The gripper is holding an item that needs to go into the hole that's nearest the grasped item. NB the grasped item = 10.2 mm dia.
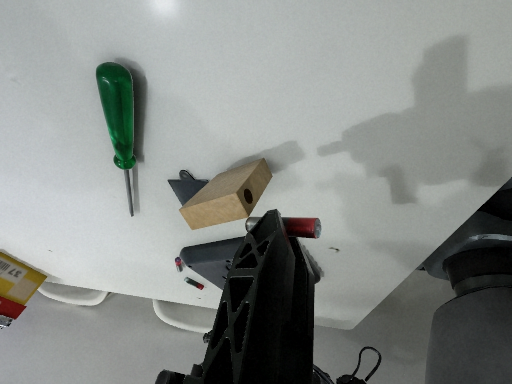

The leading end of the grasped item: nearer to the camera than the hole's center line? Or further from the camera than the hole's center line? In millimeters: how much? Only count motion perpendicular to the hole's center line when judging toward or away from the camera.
13.8 mm nearer
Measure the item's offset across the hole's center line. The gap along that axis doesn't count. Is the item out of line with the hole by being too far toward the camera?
Yes
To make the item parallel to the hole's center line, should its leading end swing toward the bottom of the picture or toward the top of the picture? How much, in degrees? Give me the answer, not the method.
10 degrees down
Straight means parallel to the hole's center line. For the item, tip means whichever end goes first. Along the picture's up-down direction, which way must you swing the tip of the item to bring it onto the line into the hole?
Downward
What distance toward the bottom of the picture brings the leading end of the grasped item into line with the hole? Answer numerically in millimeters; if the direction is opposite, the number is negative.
-18.1
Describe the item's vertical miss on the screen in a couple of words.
Too far down
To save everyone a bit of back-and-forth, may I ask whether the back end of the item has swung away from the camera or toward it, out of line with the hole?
Toward
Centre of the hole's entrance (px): (248, 196)
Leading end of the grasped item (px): (249, 224)
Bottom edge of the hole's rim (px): (250, 204)
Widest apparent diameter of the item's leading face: 17 px
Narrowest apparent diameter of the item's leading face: 11 px
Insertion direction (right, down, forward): [-0.85, 0.24, 0.46]
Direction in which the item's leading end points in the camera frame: [-0.79, 0.06, 0.61]
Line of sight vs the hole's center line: 60 degrees
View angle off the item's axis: 51 degrees
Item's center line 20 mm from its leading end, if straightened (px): (279, 218)
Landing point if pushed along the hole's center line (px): (244, 226)
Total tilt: 14 degrees
